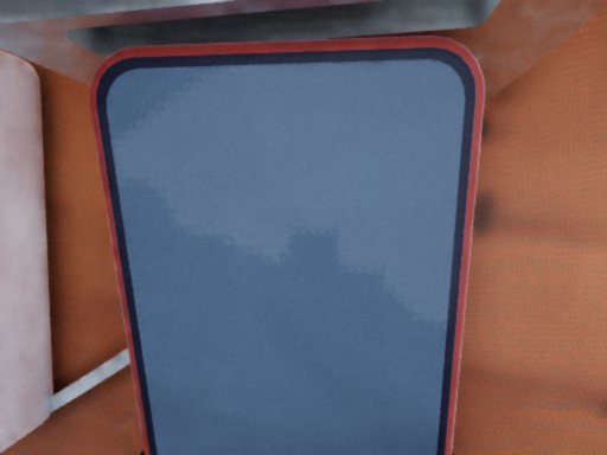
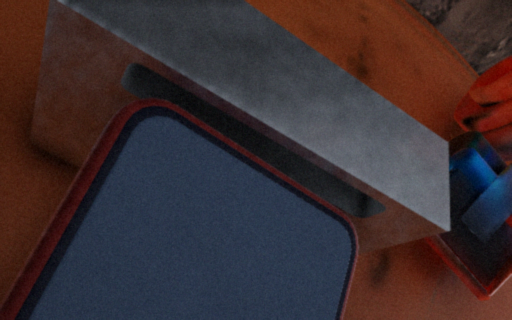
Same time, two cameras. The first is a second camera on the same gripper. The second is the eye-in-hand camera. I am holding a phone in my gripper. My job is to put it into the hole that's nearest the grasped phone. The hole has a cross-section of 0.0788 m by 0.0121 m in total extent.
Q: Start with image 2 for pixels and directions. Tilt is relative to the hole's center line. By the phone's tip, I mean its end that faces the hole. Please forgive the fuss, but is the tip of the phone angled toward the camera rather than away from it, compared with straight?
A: Yes
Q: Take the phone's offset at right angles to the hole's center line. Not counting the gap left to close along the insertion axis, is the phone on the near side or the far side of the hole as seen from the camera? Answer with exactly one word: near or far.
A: far
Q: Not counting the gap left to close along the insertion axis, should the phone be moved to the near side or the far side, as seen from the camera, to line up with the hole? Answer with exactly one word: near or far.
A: near
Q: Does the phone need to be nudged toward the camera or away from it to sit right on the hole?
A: Toward it
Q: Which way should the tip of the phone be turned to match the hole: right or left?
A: Left
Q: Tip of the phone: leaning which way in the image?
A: Right
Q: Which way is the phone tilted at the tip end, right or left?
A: Right
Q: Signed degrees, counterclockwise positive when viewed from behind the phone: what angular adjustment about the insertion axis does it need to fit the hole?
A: +6.7
